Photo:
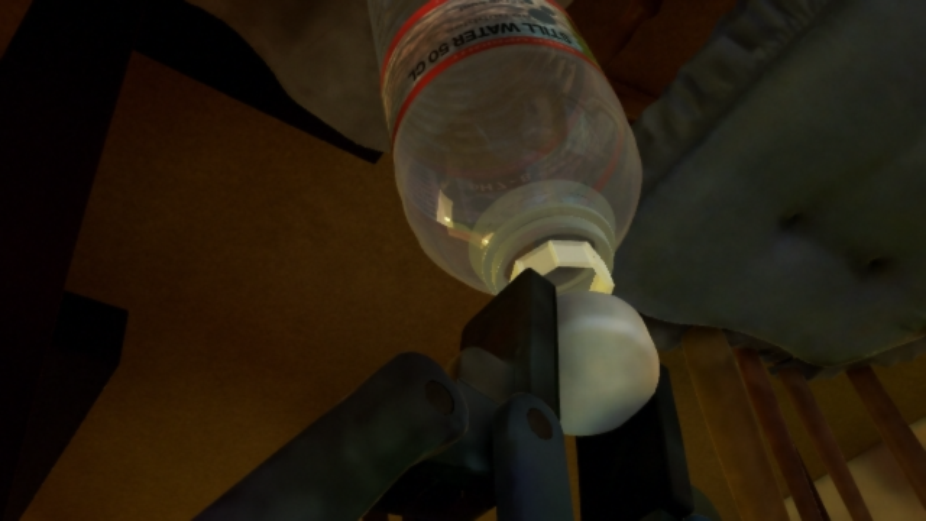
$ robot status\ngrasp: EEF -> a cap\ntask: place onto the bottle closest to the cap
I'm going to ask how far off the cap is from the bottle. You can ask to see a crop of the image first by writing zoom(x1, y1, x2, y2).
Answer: zoom(380, 160, 670, 450)
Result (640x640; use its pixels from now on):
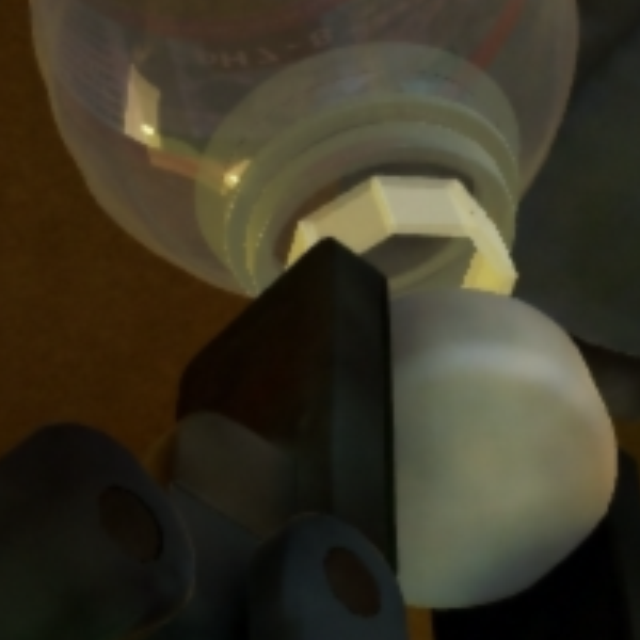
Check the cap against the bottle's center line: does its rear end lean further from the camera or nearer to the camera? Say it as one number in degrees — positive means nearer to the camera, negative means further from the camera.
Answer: 15
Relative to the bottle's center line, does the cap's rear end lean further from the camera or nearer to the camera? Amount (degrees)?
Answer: Nearer, 15°
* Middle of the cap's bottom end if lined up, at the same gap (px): [457, 444]
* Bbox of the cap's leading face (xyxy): [285, 286, 592, 545]
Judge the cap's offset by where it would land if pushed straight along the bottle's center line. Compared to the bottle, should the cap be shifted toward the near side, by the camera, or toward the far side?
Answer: Toward the far side, 4.0 mm.
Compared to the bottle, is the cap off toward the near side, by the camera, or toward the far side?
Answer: Toward the near side, 4.0 mm.
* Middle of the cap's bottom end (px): [439, 421]
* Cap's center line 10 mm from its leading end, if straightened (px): [469, 505]
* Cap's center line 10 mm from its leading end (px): [462, 485]
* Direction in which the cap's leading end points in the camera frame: [-0.07, -0.45, 0.89]
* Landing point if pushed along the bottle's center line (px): [388, 281]
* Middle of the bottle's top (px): [405, 304]
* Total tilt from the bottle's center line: 15°
